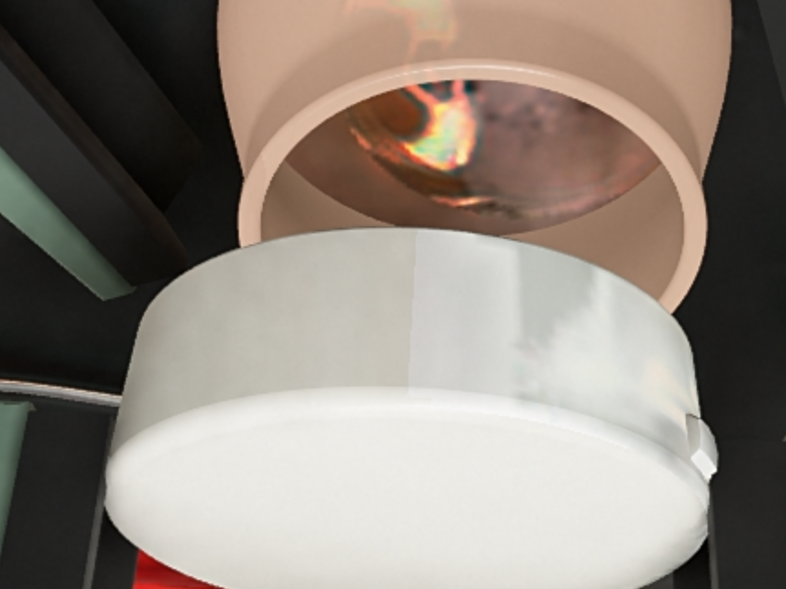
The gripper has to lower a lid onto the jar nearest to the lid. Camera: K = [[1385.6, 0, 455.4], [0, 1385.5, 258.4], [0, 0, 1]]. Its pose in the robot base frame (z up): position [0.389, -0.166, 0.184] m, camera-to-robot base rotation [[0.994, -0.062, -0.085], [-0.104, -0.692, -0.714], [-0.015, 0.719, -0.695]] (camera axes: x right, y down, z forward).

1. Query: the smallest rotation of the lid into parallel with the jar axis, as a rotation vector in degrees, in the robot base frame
[-13, 2, 0]
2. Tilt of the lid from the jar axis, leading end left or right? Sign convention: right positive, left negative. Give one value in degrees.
1
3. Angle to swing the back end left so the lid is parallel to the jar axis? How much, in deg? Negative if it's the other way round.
-1
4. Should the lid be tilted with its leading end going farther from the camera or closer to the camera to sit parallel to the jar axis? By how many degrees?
farther, 13°
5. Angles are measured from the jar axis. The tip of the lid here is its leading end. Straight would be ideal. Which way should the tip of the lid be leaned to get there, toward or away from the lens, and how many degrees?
Away from the lens, 13°
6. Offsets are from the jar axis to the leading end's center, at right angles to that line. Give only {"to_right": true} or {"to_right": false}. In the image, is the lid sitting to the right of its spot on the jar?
{"to_right": false}
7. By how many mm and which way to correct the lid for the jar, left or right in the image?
6 mm right
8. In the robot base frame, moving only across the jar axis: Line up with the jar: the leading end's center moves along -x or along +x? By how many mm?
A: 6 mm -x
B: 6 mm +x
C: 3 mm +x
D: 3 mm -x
B
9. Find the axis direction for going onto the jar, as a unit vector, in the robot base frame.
[0.00, 0.00, -1.00]
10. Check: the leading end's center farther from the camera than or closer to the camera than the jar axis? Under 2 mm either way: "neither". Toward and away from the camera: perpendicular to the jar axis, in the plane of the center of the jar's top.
farther
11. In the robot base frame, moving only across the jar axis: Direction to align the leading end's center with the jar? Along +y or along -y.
+y
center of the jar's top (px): (471, 248)
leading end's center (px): (415, 369)
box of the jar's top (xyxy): [238, 66, 705, 393]
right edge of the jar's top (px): (707, 255)
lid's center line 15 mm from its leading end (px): (408, 507)
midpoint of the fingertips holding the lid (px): (412, 422)
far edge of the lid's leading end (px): (417, 472)
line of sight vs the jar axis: 46°
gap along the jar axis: 12 mm
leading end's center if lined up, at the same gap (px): (470, 335)
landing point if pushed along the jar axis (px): (419, 282)
